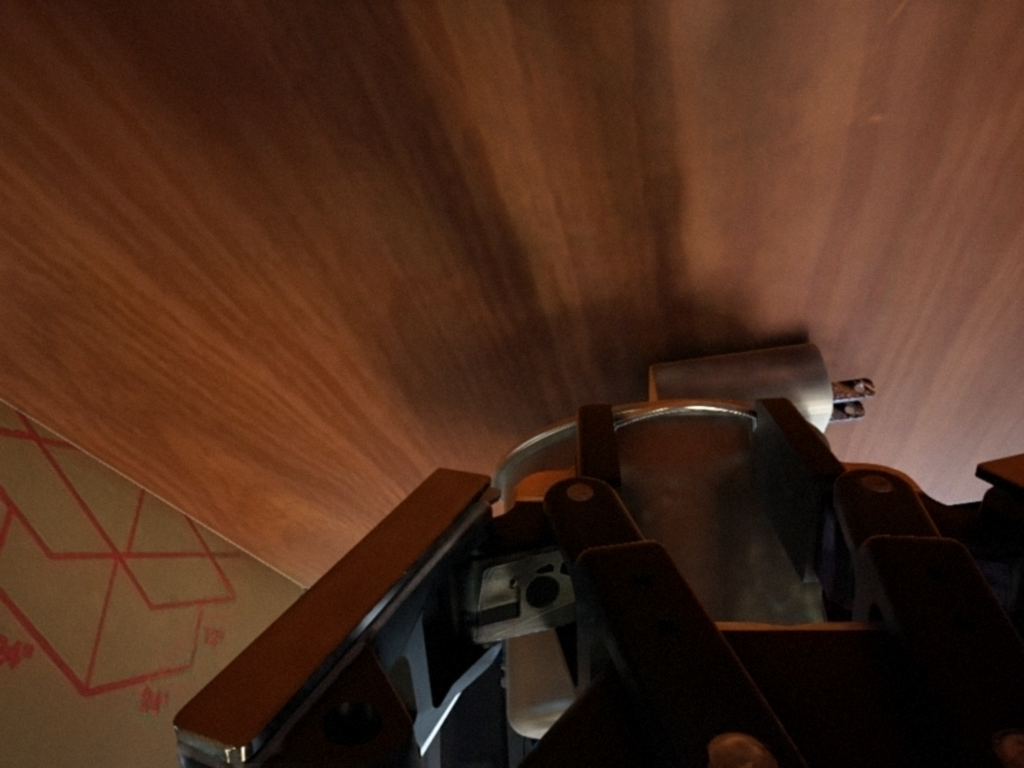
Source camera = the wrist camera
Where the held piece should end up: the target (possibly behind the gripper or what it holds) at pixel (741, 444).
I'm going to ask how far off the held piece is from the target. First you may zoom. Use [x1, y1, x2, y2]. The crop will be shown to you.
[420, 180, 960, 720]
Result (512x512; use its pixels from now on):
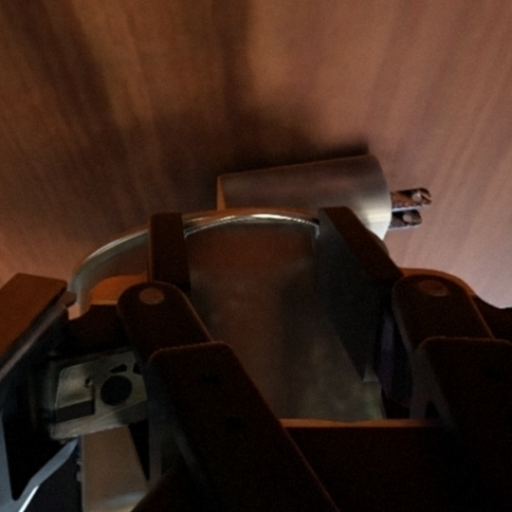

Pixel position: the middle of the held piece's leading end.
[223, 278]

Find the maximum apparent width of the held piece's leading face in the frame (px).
321

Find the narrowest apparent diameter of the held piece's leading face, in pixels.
119

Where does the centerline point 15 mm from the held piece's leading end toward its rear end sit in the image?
[228, 325]

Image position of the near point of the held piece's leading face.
[197, 209]

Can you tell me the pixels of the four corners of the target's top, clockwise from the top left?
[228, 237], [394, 216], [374, 261], [227, 280]

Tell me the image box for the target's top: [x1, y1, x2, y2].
[227, 216, 394, 280]

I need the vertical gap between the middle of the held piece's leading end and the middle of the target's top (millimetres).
6

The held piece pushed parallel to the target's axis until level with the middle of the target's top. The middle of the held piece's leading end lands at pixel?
[220, 261]

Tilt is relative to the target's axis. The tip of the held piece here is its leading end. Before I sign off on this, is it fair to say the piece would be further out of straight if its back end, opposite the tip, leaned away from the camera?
Yes

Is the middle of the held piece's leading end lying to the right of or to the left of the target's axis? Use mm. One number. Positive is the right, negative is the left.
-26

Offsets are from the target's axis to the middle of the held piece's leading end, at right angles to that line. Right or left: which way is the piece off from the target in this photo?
It's off to the left.

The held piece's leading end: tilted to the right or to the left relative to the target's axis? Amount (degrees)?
4 degrees right

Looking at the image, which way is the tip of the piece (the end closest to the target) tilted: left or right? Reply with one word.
right
